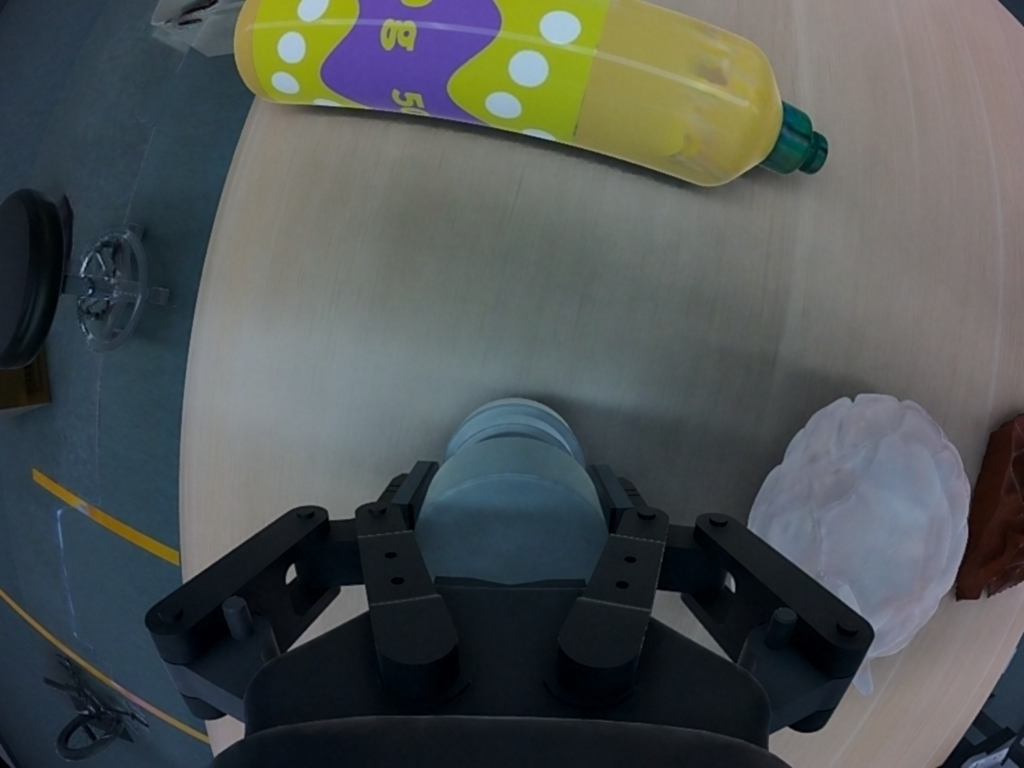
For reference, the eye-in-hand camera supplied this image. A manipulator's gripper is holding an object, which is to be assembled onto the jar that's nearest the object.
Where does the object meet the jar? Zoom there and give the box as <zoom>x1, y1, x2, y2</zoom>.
<zoom>370, 350, 660, 640</zoom>
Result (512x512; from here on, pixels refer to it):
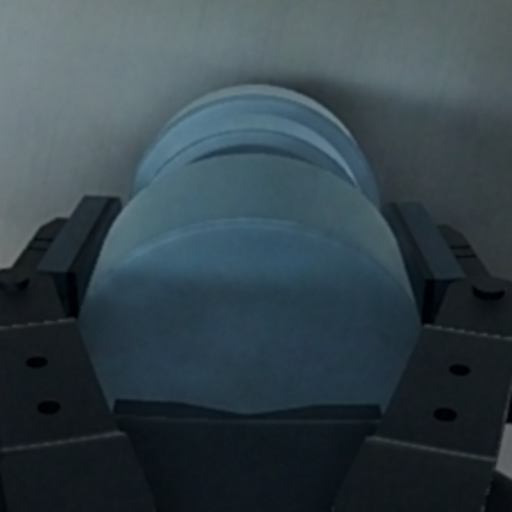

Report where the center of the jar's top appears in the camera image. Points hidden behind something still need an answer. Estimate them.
(251, 249)

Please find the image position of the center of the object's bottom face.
(250, 293)

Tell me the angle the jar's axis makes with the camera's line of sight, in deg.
18

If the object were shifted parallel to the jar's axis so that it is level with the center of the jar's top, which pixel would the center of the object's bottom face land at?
(251, 280)

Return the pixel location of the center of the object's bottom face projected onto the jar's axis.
(250, 261)

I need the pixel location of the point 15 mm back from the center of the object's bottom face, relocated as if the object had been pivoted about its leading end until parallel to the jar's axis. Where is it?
(248, 327)

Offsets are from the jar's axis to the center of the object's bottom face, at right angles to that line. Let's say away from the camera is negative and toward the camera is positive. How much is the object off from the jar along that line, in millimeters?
-6 mm

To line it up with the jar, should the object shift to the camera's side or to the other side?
the camera's side

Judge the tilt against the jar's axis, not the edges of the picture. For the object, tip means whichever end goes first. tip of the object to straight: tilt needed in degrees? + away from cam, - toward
+12°

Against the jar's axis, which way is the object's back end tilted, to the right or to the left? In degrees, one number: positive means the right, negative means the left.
1
